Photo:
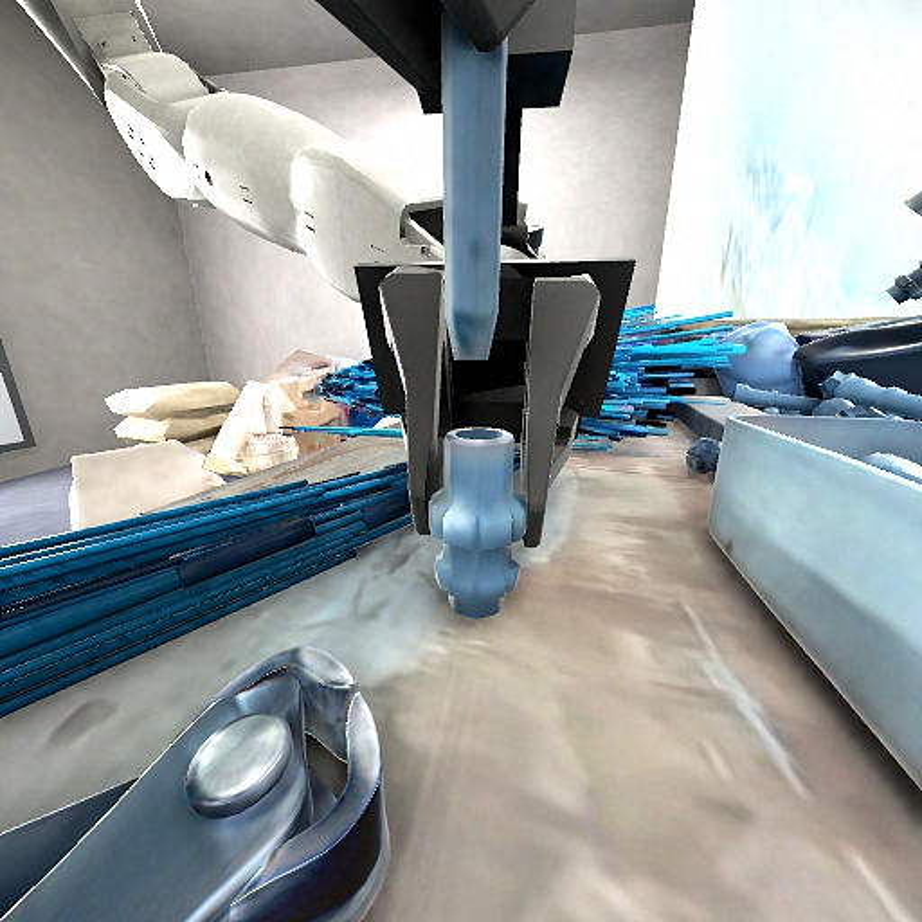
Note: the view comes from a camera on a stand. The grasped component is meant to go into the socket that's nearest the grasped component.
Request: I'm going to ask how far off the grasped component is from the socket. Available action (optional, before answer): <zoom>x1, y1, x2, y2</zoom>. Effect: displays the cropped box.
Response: <zoom>370, 120, 760, 510</zoom>
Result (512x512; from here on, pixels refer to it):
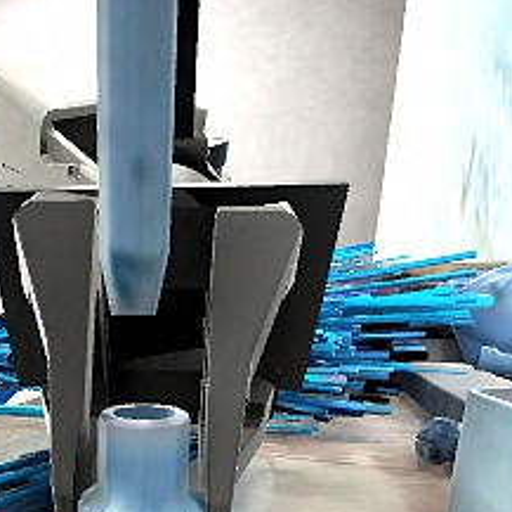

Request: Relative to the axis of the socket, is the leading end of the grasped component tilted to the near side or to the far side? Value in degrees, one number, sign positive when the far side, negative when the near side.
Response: 0

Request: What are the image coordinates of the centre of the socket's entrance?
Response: [143, 412]

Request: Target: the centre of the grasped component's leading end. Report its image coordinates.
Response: [133, 314]

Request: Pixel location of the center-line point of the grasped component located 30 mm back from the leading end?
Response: [136, 85]

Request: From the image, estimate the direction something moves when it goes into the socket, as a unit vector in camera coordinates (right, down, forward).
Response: [0.00, 0.96, 0.28]

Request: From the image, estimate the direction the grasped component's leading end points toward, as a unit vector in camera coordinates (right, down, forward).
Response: [-0.01, 0.96, 0.27]

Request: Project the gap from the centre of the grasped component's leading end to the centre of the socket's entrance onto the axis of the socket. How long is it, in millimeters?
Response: 16 mm

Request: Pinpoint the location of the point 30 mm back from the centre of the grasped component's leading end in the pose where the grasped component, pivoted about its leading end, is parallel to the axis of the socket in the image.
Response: [133, 85]

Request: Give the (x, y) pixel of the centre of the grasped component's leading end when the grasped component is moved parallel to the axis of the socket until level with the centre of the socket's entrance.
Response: [133, 415]
